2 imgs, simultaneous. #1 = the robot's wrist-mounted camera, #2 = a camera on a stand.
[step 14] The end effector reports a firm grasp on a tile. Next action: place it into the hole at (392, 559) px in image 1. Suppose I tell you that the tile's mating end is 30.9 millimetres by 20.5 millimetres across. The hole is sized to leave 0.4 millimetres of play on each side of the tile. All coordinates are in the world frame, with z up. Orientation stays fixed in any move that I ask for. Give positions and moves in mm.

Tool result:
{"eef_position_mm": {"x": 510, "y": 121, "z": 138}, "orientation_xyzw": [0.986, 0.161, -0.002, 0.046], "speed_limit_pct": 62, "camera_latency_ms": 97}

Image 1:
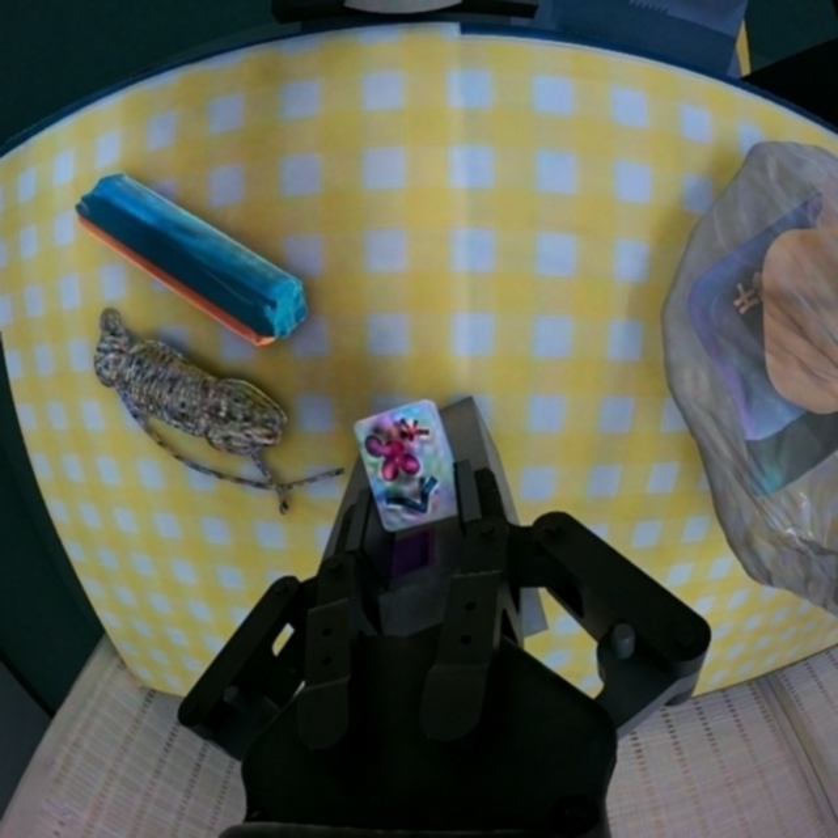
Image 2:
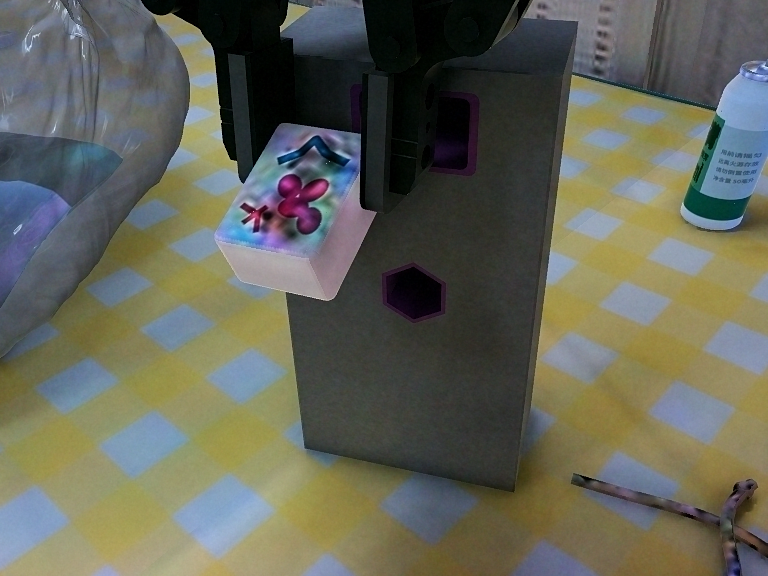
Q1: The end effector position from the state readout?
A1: {"x": 510, "y": 121, "z": 138}

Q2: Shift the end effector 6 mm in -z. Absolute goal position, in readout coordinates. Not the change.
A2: {"x": 510, "y": 121, "z": 132}
